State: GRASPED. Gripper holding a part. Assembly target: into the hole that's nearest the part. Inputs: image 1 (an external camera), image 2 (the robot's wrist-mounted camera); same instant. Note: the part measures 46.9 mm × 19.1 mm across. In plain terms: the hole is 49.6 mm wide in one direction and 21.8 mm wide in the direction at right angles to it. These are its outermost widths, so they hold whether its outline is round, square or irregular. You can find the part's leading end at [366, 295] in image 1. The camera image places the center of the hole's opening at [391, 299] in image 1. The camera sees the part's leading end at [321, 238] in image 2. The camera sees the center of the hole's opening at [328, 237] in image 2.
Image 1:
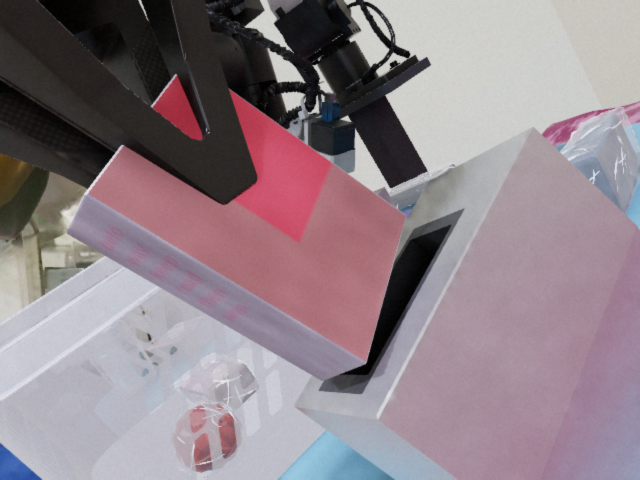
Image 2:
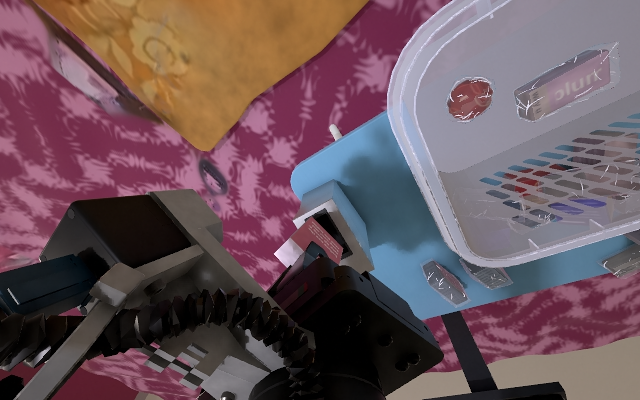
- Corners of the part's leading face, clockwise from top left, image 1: [366, 242], [407, 215], [366, 364], [322, 382]
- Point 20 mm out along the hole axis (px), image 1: [337, 255]
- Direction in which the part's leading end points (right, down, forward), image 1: [0.80, 0.53, 0.28]
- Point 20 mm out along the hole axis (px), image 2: [327, 245]
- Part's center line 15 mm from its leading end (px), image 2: [318, 243]
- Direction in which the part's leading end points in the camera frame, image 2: [0.19, -0.16, 0.97]
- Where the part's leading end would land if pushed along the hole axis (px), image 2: [321, 234]
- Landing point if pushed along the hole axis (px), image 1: [391, 315]
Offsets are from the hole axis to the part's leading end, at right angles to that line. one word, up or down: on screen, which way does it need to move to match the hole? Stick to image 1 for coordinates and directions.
up
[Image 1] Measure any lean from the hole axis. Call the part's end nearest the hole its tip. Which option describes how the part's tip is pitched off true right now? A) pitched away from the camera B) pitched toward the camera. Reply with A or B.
A
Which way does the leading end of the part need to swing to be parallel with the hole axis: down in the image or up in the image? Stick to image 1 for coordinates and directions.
Down
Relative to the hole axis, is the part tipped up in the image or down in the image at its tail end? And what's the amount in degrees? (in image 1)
Down, 5°
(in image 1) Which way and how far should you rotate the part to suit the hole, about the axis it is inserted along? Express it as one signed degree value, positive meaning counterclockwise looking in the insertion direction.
-15°
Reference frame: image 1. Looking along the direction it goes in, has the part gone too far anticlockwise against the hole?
Yes
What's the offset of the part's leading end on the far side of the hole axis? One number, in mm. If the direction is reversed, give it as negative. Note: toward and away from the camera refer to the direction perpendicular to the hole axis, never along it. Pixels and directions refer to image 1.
-7.4
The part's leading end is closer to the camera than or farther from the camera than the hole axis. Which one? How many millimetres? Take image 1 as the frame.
Closer, 7.4 mm
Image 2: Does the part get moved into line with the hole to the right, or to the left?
right
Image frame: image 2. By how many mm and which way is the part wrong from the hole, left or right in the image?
8.1 mm left
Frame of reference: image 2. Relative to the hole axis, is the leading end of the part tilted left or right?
Right
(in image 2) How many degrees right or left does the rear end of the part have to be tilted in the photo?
6° right.
